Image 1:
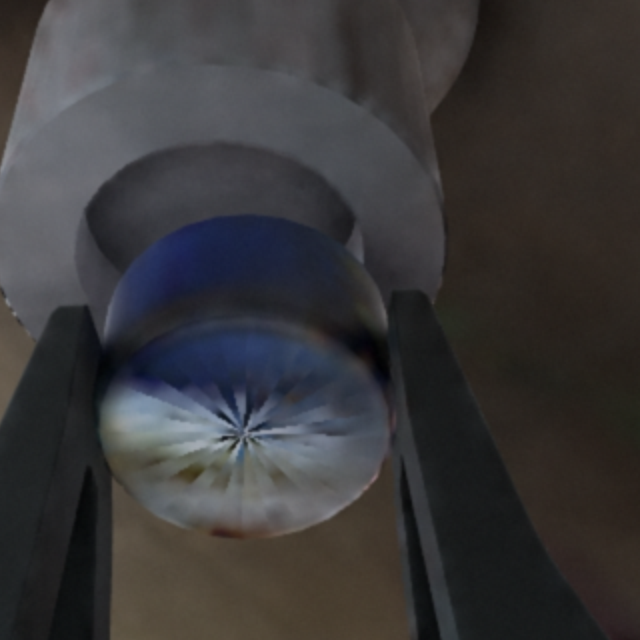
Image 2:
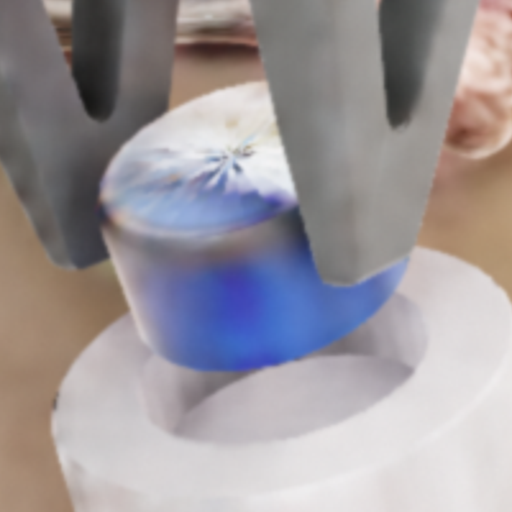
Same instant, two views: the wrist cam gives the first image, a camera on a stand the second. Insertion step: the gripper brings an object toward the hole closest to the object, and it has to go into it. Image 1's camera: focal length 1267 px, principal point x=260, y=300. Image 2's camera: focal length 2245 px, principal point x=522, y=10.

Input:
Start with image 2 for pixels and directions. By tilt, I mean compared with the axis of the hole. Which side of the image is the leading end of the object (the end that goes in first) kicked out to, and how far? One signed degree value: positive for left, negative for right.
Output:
-5°
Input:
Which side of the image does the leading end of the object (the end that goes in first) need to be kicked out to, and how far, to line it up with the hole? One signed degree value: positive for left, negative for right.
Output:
5°
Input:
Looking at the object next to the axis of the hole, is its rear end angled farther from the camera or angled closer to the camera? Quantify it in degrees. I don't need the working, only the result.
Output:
6° closer
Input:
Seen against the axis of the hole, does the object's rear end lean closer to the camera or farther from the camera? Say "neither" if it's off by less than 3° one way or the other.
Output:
closer
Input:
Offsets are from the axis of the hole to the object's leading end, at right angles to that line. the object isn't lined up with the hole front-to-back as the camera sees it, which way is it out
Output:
back, away from the camera
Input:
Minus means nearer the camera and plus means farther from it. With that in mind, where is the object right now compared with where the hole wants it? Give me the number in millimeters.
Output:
+6.0 mm
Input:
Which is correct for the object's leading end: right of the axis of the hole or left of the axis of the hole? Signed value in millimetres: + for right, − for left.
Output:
0.9
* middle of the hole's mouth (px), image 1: x=219, y=260
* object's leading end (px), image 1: x=246, y=336
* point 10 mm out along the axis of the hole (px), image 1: x=216, y=323
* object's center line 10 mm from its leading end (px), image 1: x=245, y=394
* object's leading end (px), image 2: x=273, y=278
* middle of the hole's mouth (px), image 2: x=283, y=358
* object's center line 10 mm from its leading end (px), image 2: x=247, y=203
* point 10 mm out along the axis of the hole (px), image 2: x=263, y=276
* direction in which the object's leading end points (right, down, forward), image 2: [0.22, 0.84, 0.49]
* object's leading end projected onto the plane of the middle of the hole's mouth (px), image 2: x=285, y=329
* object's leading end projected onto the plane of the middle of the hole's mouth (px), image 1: x=247, y=297
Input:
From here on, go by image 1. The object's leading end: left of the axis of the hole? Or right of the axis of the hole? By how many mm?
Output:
3.2 mm right
